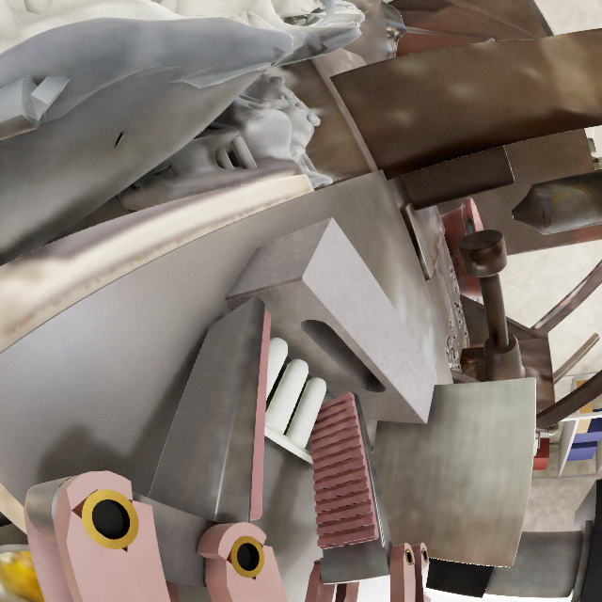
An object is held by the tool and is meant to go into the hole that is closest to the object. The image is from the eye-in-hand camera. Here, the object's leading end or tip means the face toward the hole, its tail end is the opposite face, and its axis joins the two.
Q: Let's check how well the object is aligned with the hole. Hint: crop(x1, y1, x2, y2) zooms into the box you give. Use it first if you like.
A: crop(190, 220, 480, 510)
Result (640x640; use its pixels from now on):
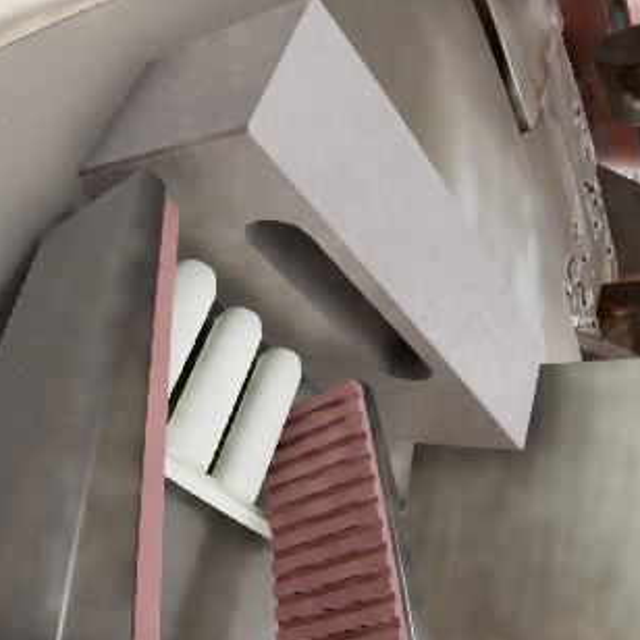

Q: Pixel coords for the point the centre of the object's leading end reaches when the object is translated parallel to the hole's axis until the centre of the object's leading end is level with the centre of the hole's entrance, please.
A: [227, 282]

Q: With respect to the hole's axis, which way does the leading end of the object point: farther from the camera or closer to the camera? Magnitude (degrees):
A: 6° farther

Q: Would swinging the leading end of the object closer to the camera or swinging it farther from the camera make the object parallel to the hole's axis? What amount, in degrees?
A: 6° closer

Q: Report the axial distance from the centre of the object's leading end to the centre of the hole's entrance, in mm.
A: 2.4

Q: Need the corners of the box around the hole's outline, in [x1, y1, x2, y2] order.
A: [244, 219, 431, 380]

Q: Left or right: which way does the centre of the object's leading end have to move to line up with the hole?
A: right

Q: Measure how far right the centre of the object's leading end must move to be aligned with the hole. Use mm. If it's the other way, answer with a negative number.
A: +20.8

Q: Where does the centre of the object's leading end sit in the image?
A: [221, 294]

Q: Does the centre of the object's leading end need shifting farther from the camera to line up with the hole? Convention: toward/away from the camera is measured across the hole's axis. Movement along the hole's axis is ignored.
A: no

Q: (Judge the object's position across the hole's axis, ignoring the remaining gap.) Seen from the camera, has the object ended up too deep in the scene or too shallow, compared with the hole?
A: Too deep

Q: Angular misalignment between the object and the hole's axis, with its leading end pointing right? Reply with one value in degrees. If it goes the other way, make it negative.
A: 0

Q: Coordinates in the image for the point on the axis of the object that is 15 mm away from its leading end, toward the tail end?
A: [187, 369]

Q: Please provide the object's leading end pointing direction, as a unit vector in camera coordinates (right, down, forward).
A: [0.34, -0.70, 0.62]

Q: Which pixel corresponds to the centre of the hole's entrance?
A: [350, 313]
